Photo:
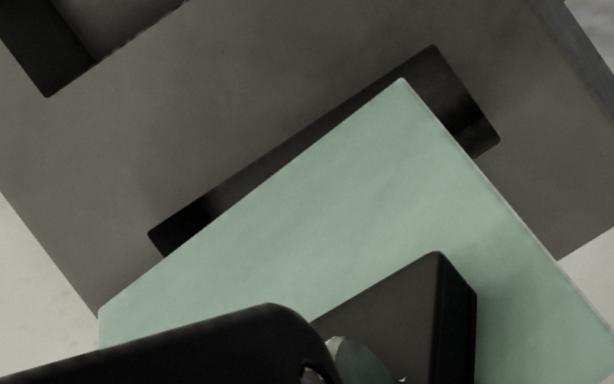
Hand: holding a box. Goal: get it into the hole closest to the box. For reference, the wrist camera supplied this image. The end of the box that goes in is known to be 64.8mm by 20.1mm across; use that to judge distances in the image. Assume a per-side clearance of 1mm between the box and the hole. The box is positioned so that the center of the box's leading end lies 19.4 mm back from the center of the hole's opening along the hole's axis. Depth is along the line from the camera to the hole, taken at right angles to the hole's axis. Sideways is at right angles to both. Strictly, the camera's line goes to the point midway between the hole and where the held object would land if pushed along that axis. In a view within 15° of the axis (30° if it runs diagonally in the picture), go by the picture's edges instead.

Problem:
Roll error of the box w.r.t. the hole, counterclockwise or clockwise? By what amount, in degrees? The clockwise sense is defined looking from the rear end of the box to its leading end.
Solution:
counterclockwise, 1°
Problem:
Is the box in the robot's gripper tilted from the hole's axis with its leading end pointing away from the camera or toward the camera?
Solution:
away
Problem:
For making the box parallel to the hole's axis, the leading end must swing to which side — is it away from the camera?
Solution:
no
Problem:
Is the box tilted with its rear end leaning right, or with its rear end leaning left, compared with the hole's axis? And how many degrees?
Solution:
right, 15°
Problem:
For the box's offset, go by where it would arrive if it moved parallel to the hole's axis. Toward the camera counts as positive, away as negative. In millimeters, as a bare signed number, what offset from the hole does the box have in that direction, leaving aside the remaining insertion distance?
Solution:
-2.6
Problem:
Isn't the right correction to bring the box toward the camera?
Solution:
Yes
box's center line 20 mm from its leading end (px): (299, 274)
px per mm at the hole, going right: 5.4
